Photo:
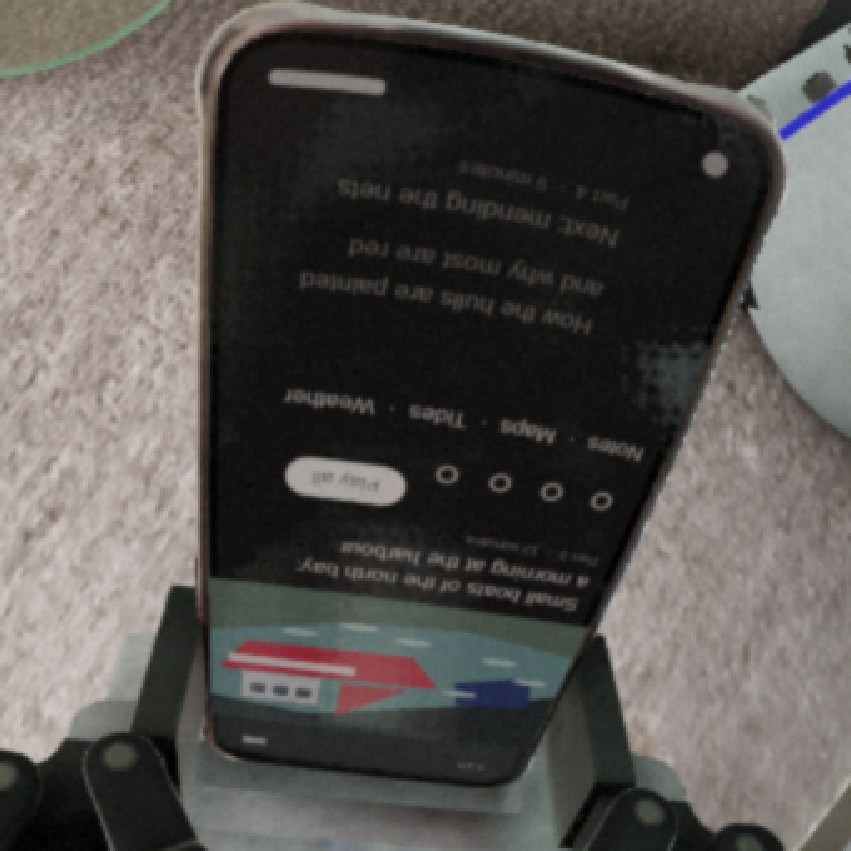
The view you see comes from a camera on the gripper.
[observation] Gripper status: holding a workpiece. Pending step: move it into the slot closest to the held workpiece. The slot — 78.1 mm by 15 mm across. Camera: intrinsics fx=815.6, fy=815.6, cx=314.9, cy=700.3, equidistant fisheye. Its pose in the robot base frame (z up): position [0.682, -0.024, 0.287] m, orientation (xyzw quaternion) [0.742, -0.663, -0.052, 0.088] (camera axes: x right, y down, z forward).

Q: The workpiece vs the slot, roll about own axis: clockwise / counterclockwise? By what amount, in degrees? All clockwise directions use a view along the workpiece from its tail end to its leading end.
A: Clockwise, 3°
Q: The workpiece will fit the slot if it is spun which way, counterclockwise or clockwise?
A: counterclockwise
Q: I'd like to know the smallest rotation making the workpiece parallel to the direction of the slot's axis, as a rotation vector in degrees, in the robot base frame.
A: [1, 9, -1]
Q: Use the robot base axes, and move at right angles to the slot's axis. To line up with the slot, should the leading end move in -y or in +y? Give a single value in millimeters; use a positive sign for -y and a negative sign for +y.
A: 0.3
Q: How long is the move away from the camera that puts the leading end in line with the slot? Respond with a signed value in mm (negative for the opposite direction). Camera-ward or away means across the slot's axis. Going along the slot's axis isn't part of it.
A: -0.6
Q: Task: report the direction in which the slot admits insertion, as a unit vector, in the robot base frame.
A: [-0.85, 0.00, -0.52]
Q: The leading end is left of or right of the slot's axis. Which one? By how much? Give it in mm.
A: Left, 0.4 mm
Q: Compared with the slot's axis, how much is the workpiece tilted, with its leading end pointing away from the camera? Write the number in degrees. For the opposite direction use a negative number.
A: 9
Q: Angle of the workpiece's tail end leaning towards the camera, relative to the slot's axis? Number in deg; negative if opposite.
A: 9
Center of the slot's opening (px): (360, 776)
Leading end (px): (361, 762)
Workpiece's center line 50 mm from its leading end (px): (398, 609)
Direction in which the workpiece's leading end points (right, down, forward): [-0.09, 0.61, 0.79]
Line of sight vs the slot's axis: 43°
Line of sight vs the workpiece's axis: 35°
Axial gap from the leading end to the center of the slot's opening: 4.1 mm
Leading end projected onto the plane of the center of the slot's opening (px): (359, 774)
